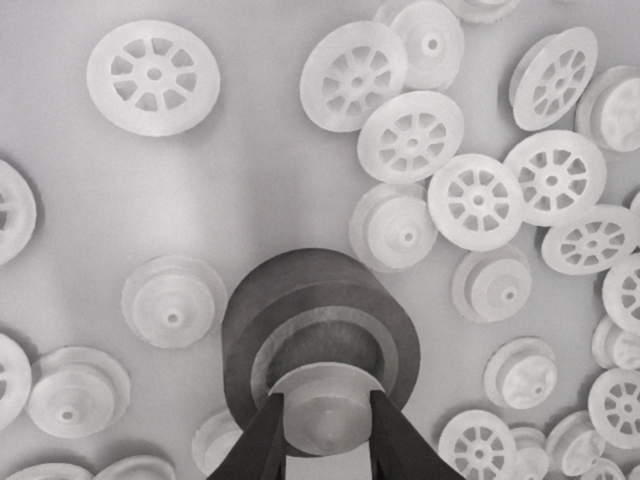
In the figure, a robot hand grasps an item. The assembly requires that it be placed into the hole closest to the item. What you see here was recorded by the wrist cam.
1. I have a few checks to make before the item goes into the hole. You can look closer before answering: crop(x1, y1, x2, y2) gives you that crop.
crop(160, 210, 430, 480)
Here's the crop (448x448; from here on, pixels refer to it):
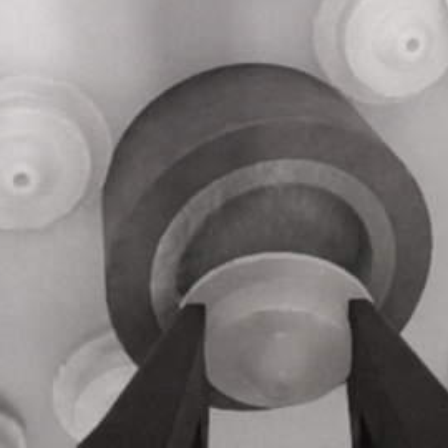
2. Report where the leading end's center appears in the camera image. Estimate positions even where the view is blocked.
[276, 317]
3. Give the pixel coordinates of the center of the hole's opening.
[277, 274]
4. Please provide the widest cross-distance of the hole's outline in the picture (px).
203
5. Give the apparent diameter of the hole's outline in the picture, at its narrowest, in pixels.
169
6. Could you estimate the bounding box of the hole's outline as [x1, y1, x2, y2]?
[175, 182, 372, 359]
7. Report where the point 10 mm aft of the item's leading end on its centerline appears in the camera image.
[278, 378]
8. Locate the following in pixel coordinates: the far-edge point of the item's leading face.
[304, 376]
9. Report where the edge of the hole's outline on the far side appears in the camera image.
[306, 350]
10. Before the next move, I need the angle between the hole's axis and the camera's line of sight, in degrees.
36
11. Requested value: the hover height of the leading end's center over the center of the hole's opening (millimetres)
8
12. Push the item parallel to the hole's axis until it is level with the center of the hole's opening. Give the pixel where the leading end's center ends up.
[264, 286]
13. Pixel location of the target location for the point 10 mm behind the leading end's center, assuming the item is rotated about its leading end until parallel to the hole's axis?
[293, 363]
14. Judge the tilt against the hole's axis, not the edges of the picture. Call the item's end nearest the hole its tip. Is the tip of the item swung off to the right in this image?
Yes.
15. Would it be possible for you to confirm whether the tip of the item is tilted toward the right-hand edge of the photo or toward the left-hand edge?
It is tilted toward the right-hand edge.
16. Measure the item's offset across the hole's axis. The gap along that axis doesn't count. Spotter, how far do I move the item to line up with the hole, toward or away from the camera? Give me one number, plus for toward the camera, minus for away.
+1 mm
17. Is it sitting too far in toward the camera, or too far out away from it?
Too far out away from it
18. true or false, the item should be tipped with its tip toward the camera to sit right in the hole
false
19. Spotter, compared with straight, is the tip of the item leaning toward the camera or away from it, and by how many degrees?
Toward the camera, 10°
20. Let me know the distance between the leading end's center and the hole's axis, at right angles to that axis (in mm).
3
